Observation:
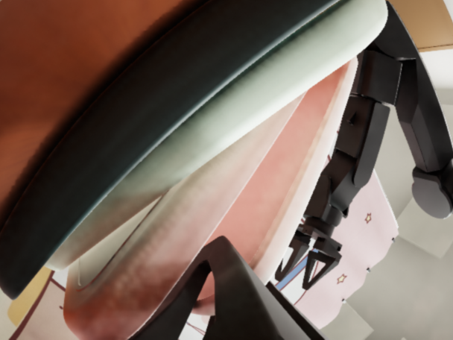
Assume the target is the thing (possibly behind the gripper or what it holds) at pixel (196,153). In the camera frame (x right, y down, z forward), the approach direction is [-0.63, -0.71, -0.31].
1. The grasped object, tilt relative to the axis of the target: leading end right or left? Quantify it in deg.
Left, 1°
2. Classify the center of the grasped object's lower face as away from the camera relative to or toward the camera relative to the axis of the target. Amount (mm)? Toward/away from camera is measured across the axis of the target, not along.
Can't tell exactly from this view: probably between 5 mm away and 18 mm away. I'd look again from closer, or from another side.
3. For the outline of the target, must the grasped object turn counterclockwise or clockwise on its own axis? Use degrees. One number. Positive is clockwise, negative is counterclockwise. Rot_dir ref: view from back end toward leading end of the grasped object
-3
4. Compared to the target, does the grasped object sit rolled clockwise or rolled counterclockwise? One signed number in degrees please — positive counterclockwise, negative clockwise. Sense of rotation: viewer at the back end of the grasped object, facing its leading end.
-3
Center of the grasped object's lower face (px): [237, 143]
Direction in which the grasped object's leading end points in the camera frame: [-0.64, -0.70, -0.31]
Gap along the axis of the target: 18 mm
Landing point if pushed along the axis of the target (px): [221, 125]
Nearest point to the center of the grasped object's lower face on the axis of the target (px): [214, 171]
